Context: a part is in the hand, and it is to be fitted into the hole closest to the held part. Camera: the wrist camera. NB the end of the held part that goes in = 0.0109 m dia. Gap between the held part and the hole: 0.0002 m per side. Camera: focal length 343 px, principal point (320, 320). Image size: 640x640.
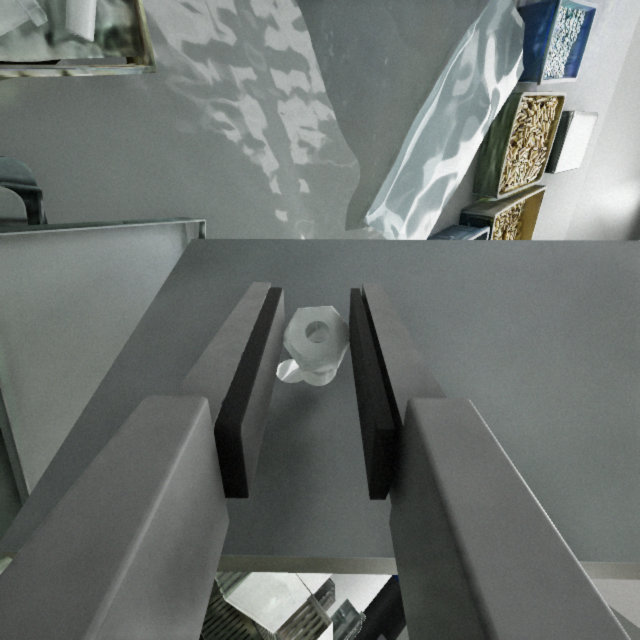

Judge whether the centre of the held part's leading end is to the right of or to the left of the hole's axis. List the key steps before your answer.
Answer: Leading end at (318, 368), hole at (292, 369)
Gap along the axis ≈ 10.0 mm
Pushed straight in, it lands at (318, 389)
Its miss has a component of 24.6 px to the right
Scale that way ≈ 3.08 px/mm
Offset = 24.6 / 3.08 = 8.0 mm
Answer: Right

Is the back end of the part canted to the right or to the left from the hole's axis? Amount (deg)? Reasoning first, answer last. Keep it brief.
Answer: Leading end at (318, 368)
20 mm back along its center line: (317, 340)
If it were straight, that would be at (317, 317)
The difference has a component of 1.9 px to the left
At about 3.97 px/mm, that's 1.9 / 3.97 = 0.5 mm
Its back end leans asin(0.5 / 20) = 1° that way, so its leading end points to the right
Answer: Left, 1 degree

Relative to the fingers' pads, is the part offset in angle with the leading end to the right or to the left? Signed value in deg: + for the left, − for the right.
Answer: 0

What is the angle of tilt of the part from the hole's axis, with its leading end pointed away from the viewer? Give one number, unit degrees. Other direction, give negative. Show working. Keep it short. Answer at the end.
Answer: If it were straight, the part would be seen about 41° from end-on
It's seen about 20° from end-on
Its back end leans 41 - 20 = 21° toward the viewer, so its leading end points away from the viewer
Answer: 21

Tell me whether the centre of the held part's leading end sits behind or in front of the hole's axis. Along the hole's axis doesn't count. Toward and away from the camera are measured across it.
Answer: In front

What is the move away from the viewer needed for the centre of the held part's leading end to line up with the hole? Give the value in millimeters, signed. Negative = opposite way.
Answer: 8.9
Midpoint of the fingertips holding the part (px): (316, 310)
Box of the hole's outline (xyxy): [275, 357, 309, 383]
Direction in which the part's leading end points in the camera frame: [0.00, 0.47, 0.88]
